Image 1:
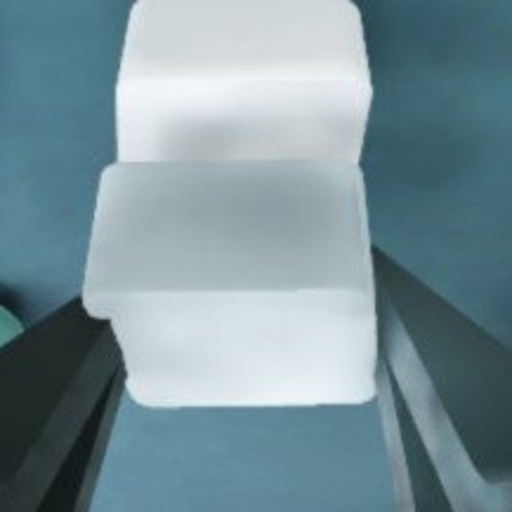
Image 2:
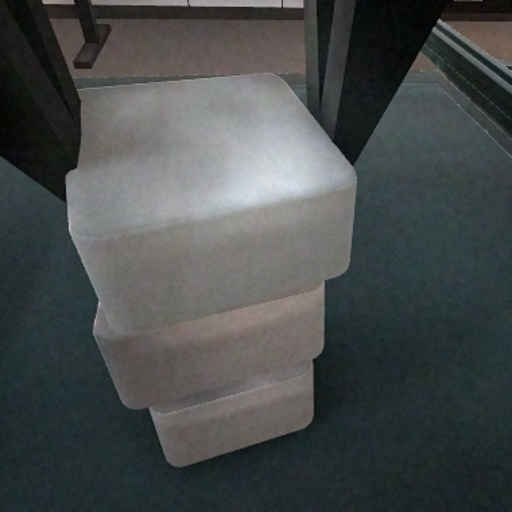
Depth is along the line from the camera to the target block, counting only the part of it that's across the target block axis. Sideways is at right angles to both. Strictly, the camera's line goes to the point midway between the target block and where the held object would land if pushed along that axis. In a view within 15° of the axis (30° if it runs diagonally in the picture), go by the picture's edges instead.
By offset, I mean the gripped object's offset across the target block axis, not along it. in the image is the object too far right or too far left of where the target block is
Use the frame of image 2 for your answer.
too far right
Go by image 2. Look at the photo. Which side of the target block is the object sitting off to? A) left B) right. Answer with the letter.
B
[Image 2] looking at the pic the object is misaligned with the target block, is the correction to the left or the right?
to the left
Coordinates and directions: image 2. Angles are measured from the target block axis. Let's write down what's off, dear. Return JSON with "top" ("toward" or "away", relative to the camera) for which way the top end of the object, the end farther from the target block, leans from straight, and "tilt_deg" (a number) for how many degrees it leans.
{"top": "toward", "tilt_deg": 5.8}
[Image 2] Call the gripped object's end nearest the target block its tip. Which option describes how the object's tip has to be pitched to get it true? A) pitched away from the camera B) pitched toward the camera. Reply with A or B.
B
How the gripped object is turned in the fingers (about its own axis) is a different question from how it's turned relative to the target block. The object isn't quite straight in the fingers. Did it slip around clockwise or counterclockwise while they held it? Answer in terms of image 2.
It slipped around counterclockwise, 6.2 degrees.
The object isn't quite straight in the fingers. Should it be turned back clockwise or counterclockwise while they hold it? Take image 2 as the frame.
It should be turned back clockwise, 6.2 degrees.
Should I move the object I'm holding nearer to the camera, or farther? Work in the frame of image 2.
I should move it farther.
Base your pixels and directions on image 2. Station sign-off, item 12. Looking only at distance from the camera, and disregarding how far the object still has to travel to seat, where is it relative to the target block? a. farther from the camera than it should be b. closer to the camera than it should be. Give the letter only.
b
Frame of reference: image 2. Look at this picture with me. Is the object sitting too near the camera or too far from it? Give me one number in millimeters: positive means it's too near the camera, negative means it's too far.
+5 mm
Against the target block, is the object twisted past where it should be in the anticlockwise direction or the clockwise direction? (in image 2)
anticlockwise
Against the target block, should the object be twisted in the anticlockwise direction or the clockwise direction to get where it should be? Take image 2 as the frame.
clockwise
